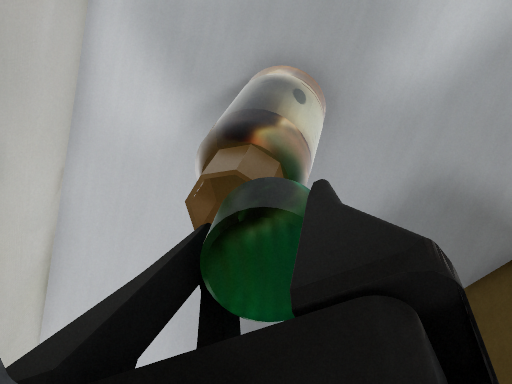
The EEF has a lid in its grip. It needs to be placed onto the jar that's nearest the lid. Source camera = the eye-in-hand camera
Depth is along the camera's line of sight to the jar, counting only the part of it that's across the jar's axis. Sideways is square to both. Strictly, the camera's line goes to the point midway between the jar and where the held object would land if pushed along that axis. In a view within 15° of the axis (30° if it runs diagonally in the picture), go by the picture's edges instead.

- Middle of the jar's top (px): (230, 212)
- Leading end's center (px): (273, 230)
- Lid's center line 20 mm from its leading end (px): (265, 266)
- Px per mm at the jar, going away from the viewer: 3.0
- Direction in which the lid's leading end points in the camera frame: [0.12, -0.35, 0.93]
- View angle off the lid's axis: 25°
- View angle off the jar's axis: 33°
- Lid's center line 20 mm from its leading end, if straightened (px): (258, 273)
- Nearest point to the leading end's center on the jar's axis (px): (226, 220)
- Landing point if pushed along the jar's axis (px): (276, 222)

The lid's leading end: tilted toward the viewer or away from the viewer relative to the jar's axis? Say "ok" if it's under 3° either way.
Away

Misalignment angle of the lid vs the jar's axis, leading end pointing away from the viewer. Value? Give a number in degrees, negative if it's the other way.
8

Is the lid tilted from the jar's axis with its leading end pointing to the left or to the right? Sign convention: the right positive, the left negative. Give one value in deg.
-2

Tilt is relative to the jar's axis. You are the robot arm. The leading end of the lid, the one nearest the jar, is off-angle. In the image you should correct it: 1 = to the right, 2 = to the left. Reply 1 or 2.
1
